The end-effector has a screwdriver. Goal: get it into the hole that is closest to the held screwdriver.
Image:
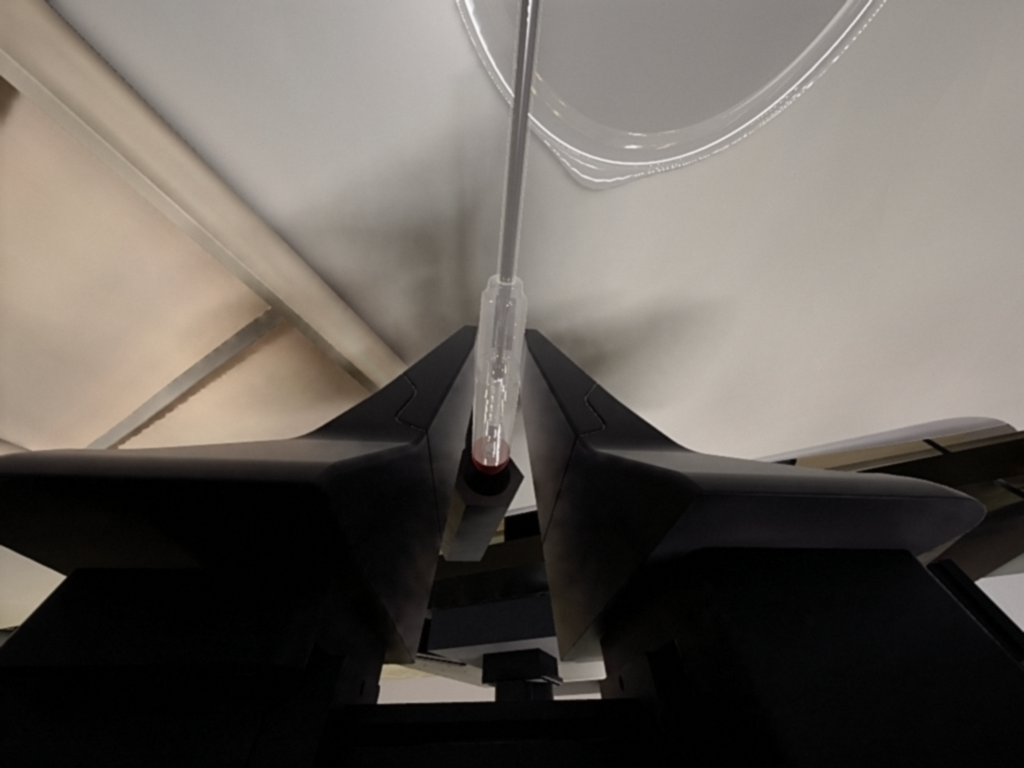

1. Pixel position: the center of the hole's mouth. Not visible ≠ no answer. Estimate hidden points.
[486, 473]
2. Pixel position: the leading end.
[489, 462]
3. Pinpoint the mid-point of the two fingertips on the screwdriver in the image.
[494, 343]
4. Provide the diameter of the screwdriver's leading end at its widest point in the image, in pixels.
30 px
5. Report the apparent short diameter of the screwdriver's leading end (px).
25 px
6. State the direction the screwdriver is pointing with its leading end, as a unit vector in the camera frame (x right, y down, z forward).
[-0.10, 0.76, 0.65]
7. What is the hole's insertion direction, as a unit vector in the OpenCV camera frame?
[-0.27, 0.73, 0.63]
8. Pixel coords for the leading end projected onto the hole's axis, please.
[488, 469]
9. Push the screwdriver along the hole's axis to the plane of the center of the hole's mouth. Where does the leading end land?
[488, 466]
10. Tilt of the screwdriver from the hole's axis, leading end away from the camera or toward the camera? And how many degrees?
Away, 3°
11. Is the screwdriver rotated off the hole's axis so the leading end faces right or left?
Right
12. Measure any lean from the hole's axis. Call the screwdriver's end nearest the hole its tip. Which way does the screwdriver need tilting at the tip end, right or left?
Left
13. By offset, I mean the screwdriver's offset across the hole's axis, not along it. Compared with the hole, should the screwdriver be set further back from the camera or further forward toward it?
Further forward
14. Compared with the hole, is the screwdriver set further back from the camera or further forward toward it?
Further back
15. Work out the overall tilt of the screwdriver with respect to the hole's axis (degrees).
10°
